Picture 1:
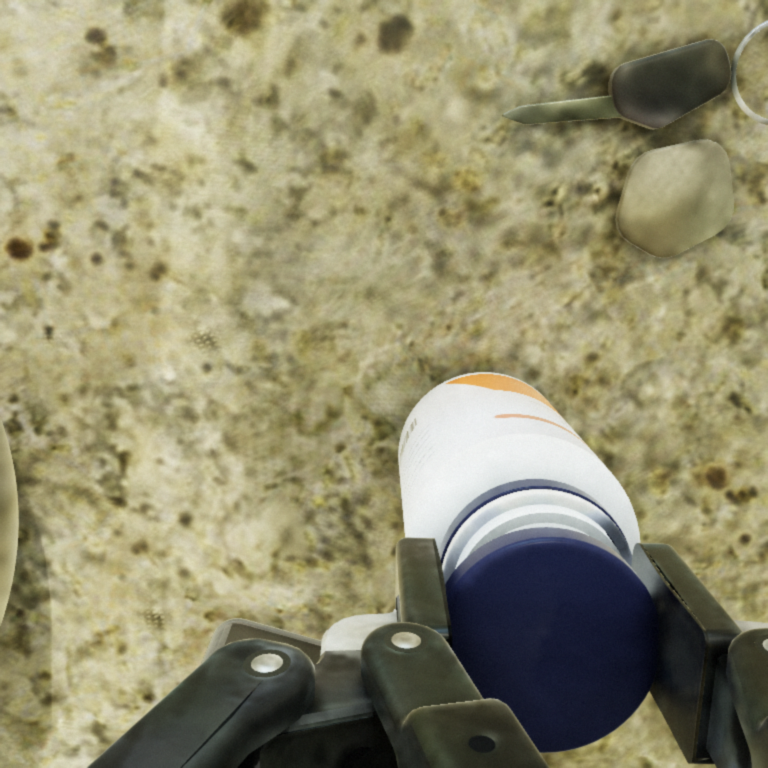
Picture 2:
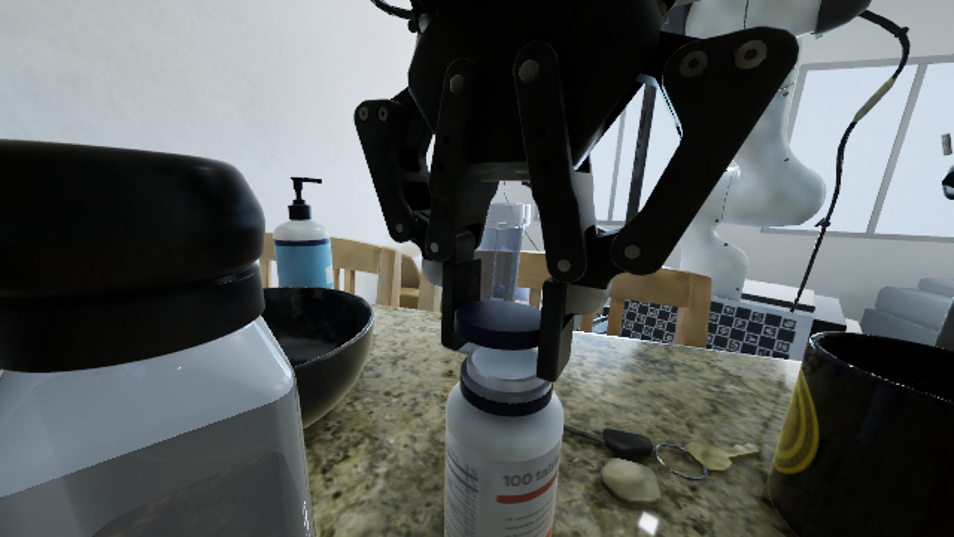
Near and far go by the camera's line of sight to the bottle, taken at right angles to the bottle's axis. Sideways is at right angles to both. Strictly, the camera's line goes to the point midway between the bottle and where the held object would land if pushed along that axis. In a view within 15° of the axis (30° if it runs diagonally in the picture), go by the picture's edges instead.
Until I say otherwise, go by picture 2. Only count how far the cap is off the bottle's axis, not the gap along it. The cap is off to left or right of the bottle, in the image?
Left

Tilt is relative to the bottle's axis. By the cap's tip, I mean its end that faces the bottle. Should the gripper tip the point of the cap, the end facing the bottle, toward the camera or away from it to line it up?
Away from it

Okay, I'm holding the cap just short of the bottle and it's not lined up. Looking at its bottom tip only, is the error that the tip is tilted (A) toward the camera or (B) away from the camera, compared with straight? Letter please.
A

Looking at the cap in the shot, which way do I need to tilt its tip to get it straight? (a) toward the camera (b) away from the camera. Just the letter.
b
